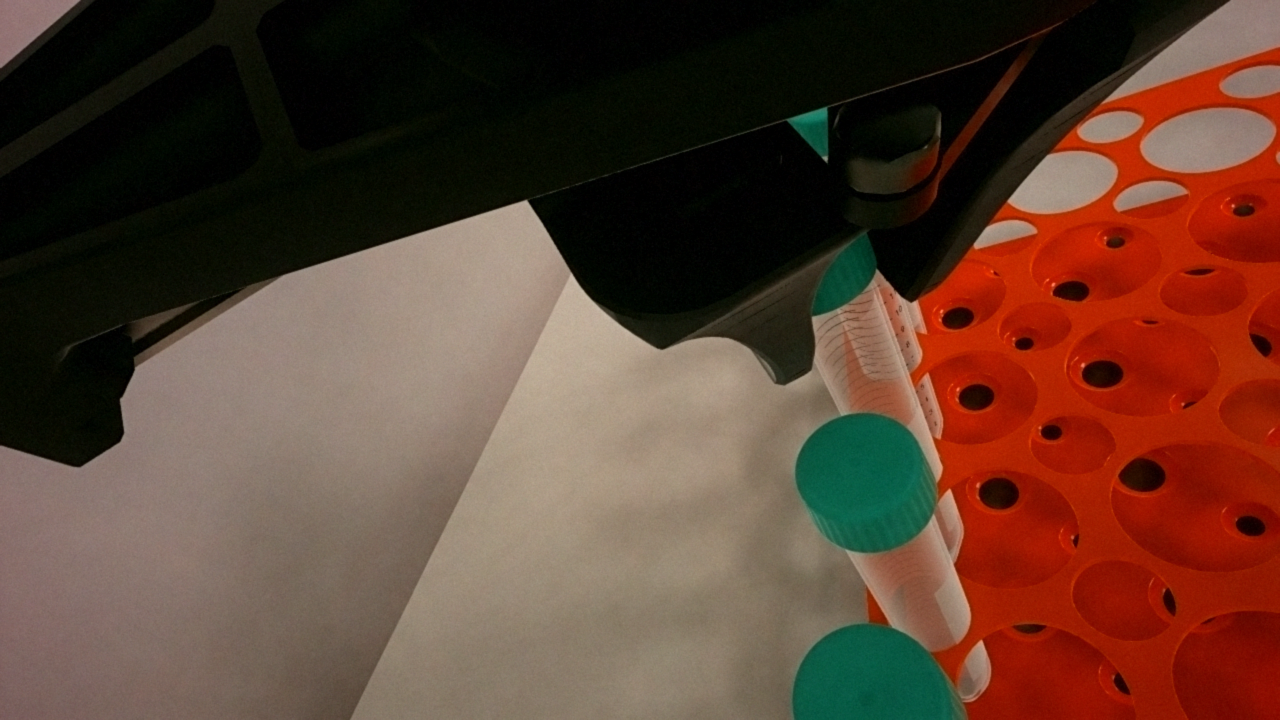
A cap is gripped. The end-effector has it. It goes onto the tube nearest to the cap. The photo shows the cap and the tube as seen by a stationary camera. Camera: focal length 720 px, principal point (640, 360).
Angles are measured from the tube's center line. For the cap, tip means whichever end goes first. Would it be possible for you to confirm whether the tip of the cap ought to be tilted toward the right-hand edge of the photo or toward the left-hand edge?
It ought to be tilted toward the right-hand edge.
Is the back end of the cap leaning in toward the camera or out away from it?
away
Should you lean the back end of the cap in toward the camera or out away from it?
toward
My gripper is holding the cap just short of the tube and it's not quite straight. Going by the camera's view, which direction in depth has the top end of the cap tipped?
Away from the camera
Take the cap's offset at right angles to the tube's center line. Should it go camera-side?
No.
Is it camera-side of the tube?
Yes.
